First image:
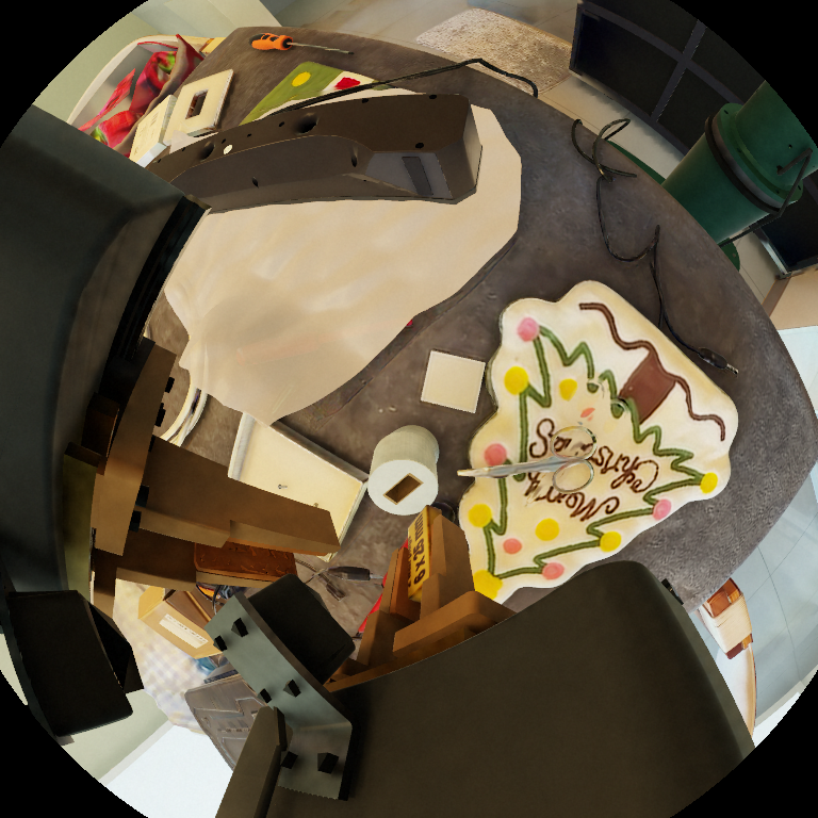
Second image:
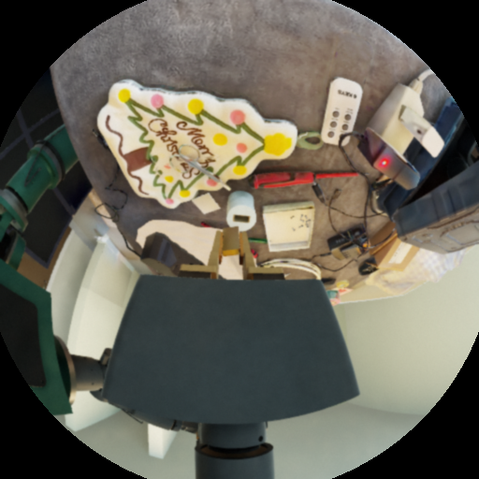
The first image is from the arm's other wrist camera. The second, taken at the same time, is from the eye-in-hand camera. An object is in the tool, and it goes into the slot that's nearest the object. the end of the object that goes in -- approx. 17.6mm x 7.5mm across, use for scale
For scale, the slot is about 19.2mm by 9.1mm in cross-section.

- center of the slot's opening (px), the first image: (402, 489)
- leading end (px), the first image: (424, 517)
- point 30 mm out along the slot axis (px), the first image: (400, 526)
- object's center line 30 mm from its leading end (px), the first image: (424, 569)
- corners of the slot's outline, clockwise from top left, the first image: (384, 494), (408, 474), (420, 483), (396, 503)
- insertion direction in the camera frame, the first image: [0.02, -0.40, 0.92]
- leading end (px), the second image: (231, 229)
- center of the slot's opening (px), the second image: (241, 218)
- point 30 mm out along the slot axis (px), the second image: (242, 231)
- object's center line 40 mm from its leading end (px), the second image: (231, 252)
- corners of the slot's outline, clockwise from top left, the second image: (234, 215), (249, 216), (248, 222), (233, 221)
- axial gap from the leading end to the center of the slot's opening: 32.7 mm
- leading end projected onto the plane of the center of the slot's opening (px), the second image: (231, 216)
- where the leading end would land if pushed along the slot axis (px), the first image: (422, 476)

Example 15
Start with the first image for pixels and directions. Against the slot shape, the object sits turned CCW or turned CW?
CCW

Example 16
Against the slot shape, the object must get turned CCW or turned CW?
CW

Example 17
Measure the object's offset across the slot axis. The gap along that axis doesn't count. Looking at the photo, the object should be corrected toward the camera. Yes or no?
No

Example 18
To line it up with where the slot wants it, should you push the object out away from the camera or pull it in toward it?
Push out

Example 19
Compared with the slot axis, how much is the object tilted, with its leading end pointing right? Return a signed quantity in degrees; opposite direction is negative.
0

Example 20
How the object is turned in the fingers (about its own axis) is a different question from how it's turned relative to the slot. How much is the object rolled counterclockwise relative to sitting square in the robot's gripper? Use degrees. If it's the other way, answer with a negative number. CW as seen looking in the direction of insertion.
11

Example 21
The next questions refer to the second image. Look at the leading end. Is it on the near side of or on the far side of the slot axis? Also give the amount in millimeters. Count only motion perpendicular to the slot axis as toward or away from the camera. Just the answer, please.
near side, 4.2 mm

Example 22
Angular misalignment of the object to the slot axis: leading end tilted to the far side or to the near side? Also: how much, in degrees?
0°
